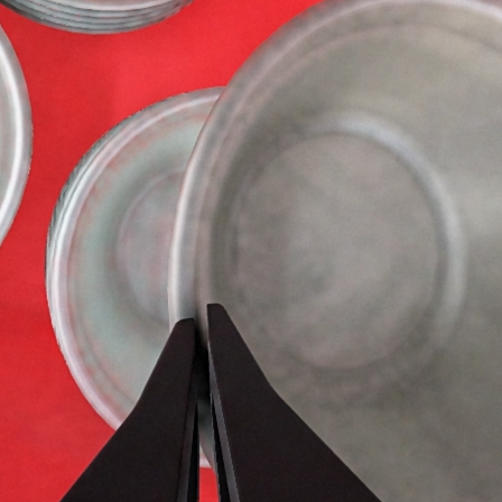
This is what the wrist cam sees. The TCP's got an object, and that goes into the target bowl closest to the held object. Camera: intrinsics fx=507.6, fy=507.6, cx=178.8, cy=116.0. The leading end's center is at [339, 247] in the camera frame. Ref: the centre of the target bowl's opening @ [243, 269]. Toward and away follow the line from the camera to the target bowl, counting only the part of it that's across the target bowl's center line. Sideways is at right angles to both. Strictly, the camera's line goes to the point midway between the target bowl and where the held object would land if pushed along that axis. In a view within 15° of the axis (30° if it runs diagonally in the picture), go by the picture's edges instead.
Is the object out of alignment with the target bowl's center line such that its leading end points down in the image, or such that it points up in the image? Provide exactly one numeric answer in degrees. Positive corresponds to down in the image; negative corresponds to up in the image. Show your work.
Leading end at [339, 247]
50 mm back along its center line: [451, 268]
If it were straight, that would be at [453, 277]
The difference has a component of 7.9 px up in the image
At about 4.05 px/mm, that's 7.9 / 4.05 = 2.0 mm
Its tail end leans asin(2.0 / 50) = 2° that way, so its leading end points down in the image
Final answer: 2

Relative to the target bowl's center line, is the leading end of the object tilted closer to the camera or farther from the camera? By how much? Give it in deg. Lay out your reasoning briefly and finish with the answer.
If it were straight, the object would be seen about 34° from end-on
It's seen about 33° from end-on
Its tail end leans 34 - 33 = 1° closer to the camera, so its leading end points farther from the camera
Final answer: 1 degree farther

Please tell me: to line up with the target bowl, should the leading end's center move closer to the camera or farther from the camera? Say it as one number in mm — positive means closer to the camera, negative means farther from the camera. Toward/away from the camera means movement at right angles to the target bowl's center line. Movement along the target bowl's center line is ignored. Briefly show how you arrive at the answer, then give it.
Leading end at [339, 247], target bowl at [243, 269]
Gap along the axis ≈ 36.2 mm
Pushed straight in, it lands at [289, 234]
Its miss has a component of 33.5 px farther from the camera
Scale that way ≈ 2.28 px/mm
Offset = 33.5 / 2.28 = 14.7 mm
Final answer: 14.7

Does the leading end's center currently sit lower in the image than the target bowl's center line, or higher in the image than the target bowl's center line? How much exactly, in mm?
19.4 mm higher
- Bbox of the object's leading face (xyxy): [218, 121, 446, 384]
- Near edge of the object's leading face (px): [225, 204]
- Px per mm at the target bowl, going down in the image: 2.6
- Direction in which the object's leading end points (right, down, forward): [-0.26, 0.14, 0.96]
